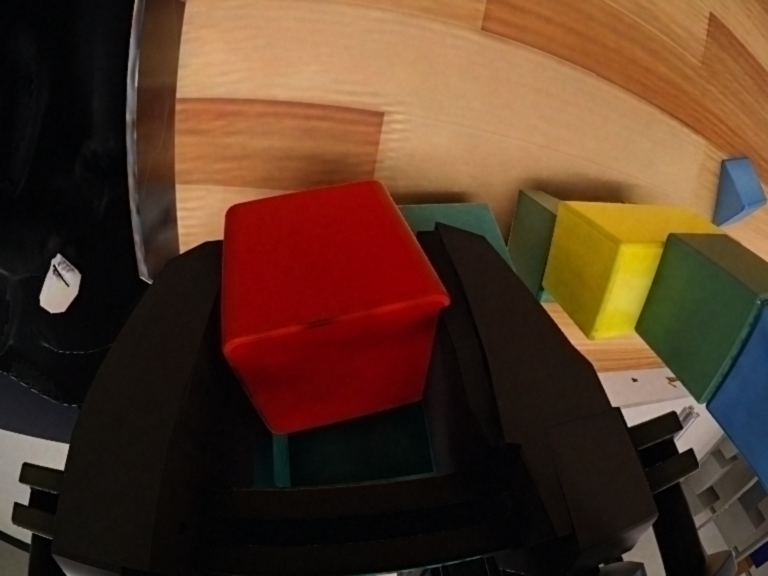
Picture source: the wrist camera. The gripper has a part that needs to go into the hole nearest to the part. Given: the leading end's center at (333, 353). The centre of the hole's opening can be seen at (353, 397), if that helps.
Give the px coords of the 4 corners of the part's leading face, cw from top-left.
(258, 313), (380, 287), (427, 399), (274, 437)

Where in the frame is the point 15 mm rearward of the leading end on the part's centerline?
(326, 303)

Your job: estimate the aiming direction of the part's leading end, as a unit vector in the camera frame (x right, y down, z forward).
[-0.02, 0.70, 0.72]

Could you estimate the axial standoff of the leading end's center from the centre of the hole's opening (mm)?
5

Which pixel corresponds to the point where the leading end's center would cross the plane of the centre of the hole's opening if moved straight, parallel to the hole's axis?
(335, 363)

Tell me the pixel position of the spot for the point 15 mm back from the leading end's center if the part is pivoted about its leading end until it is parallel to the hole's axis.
(327, 318)

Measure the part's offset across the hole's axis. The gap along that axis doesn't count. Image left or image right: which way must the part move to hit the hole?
Image right

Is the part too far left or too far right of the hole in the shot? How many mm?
Left, 3 mm

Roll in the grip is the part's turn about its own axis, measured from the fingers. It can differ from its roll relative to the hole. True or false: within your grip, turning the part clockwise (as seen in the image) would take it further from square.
False

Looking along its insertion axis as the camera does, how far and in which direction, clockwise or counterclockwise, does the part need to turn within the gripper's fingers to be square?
It needs to turn 10° clockwise in the fingers.

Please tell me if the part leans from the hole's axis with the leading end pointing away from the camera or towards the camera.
towards

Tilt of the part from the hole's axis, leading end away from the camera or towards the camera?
towards

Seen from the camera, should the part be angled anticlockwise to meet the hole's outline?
No

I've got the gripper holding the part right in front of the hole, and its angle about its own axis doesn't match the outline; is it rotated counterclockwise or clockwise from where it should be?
It's rotated 9° counterclockwise from where it should be.

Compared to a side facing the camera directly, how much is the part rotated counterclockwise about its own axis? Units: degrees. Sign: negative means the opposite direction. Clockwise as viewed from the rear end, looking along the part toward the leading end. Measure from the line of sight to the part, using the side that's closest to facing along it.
5

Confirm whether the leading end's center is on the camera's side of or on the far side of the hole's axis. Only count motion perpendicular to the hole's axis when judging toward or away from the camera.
far side

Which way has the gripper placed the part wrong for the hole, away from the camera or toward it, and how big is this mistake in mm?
Away from the camera, 8 mm.
